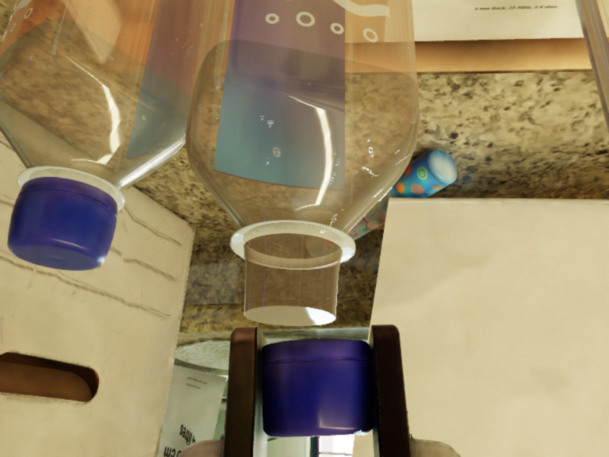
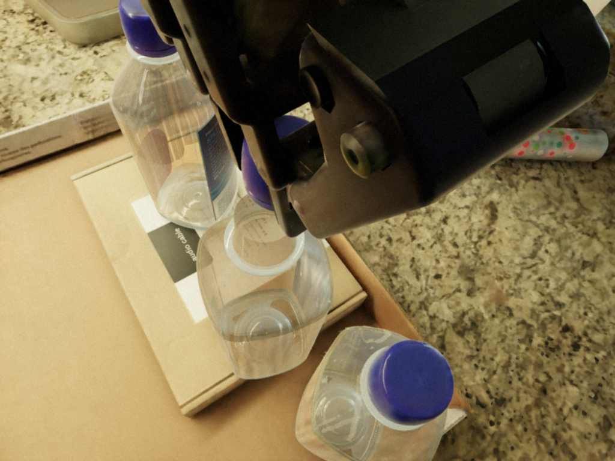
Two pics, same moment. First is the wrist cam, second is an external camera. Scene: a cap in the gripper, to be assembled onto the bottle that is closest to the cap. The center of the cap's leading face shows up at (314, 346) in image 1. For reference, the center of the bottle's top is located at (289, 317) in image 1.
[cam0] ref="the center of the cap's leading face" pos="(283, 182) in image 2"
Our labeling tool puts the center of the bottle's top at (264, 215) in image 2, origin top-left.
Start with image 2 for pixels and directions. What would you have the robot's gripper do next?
Tilt the cap's rear end 4.5 deg nearer to the camera, pivoting on its leading end. Move the cap 6.6 mm to the left and 11.5 mm nearer to the camera. Then slide it straight on.
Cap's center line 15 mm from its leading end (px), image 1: (317, 405)
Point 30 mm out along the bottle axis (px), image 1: (283, 448)
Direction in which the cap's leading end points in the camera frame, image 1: [-0.04, -0.93, 0.36]
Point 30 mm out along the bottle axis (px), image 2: (264, 164)
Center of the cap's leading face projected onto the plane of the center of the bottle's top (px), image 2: (283, 190)
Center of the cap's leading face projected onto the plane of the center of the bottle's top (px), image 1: (315, 327)

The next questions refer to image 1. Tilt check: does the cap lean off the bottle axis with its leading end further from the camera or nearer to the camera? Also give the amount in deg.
1.7 deg nearer

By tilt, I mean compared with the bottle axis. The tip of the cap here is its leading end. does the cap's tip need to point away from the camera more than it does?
yes
